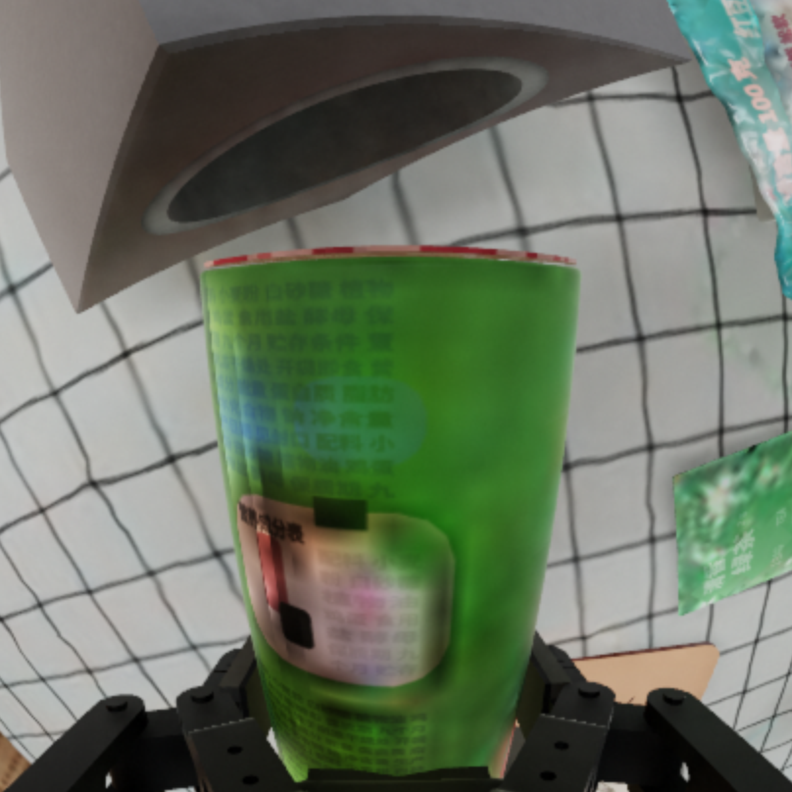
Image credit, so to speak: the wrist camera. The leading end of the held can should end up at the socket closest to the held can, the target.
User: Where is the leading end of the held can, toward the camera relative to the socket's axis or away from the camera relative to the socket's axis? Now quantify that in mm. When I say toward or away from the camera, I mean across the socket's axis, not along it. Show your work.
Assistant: Leading end at [391, 250], socket at [344, 146]
Gap along the axis ≈ 22.8 mm
Pushed straight in, it lands at [344, 140]
Its miss has a component of 4.9 px toward the camera
Scale that way ≈ 1.05 px/mm
Offset = 4.9 / 1.05 = 4.7 mm
Answer: Toward, 4.7 mm

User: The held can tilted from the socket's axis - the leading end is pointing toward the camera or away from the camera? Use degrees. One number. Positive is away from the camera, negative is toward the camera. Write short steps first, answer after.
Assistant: If it were straight, the held can would be seen about 90° from end-on
It's seen about 89° from end-on
Its back end leans 90 - 89 = 1° toward the camera, so its leading end points away from the camera
Answer: 1

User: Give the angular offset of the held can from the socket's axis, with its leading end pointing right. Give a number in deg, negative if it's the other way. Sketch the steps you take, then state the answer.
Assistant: Leading end at [391, 250]
50 mm back along its center line: [393, 497]
If it were straight, that would be at [476, 481]
The difference has a component of 83.4 px left
At about 4.75 px/mm, that's 83.4 / 4.75 = 17.6 mm
Its back end leans asin(17.6 / 50) = 21° that way, so its leading end points right
Answer: 21
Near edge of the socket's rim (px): [322, 100]
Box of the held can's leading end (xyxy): [204, 245, 577, 262]
